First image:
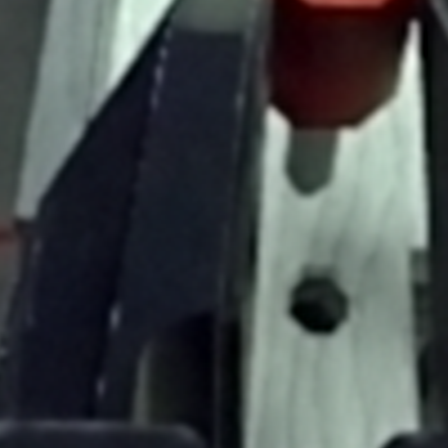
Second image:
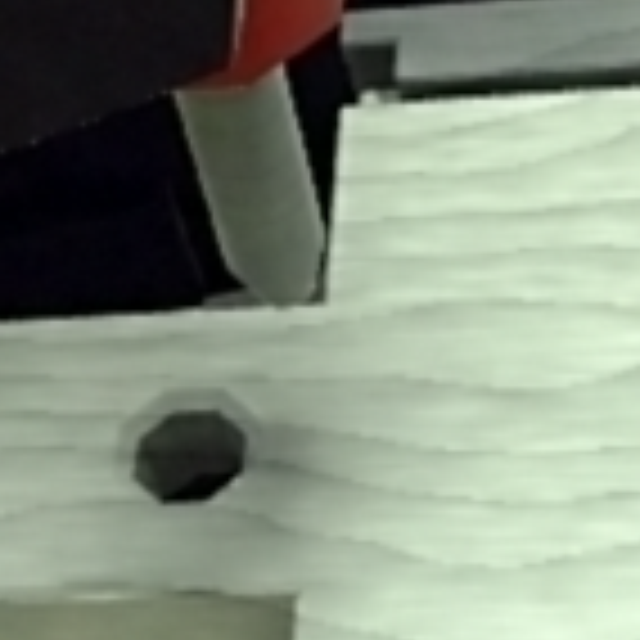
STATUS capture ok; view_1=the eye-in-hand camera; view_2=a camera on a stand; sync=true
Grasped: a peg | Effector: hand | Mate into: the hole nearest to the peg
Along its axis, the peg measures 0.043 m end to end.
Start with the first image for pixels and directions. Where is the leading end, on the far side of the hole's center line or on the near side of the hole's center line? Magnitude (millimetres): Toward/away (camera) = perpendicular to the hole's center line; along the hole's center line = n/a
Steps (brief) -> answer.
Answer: The first image: leading end at (306, 187), hole at (320, 301)
The second image: leading end at (287, 292), hole at (186, 447)
Let g be the gap along the axis, d the offset away from the first image's camera, and s the offset to the right in the first image
s ≈ -5.3 mm
In the first image it looks 11.2 mm out along the axis: 0.44 g + 0.9 d + 0.03 s = 11.2
In the second image it looks 6.3 mm out along the axis: 0.62 g - 0.49 d - 0.61 s = 6.3
Solving: g = 10.8 mm, d = 7.4 mm
=> Far side, 7.4 mm
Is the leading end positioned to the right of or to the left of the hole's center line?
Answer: Left
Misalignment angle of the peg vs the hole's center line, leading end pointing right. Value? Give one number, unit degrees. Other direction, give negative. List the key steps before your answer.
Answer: Leading end at (306, 187)
30 mm back along its center line: (328, 27)
If it were straight, that would be at (348, 32)
The difference has a component of 20.7 px left
At about 10.25 px/mm, that's 20.7 / 10.25 = 2.0 mm
Its back end leans asin(2.0 / 30) = 4° that way, so its leading end points right
=> 4
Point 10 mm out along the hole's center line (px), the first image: (333, 261)
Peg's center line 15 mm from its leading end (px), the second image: (236, 107)
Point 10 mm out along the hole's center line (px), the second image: (145, 350)
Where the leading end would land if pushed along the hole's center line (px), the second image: (322, 399)
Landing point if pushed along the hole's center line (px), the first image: (294, 231)
